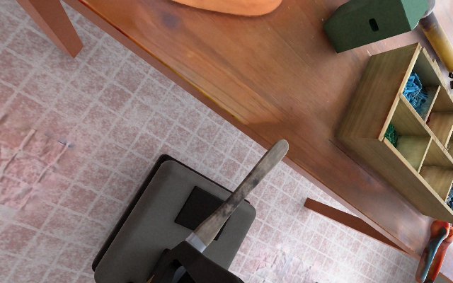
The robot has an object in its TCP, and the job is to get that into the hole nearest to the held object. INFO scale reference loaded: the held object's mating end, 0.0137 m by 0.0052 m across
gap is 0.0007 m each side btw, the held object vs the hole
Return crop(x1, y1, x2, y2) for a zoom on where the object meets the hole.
crop(183, 0, 453, 270)
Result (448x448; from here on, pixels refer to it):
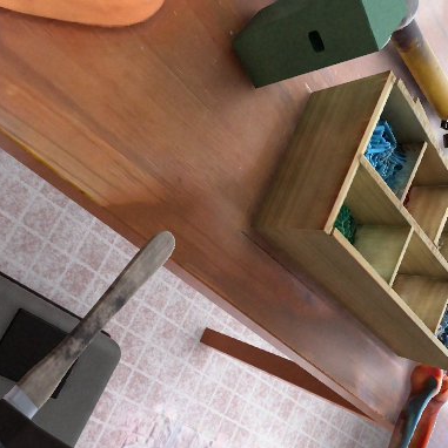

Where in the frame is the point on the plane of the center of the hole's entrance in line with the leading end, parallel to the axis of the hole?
(328, 36)

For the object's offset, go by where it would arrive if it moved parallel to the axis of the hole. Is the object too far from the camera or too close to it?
Too close to the camera, by 6.4 mm.

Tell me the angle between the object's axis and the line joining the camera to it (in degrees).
51.9

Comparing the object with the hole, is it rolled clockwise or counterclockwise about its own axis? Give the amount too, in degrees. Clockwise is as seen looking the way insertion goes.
5.8° counterclockwise

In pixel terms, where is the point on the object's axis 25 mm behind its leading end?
(142, 266)

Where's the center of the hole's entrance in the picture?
(316, 41)

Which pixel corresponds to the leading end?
(170, 235)

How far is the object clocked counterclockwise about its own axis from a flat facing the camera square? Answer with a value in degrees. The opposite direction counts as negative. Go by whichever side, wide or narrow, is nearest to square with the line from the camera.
-28.1

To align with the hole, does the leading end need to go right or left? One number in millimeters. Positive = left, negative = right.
4.0

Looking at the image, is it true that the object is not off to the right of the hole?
No

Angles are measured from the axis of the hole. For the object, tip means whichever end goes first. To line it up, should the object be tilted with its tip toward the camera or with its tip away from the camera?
Tilt it 14.3° with its tip toward the camera.

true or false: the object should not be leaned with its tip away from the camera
true

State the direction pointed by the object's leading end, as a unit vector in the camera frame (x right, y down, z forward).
[0.66, -0.60, 0.46]
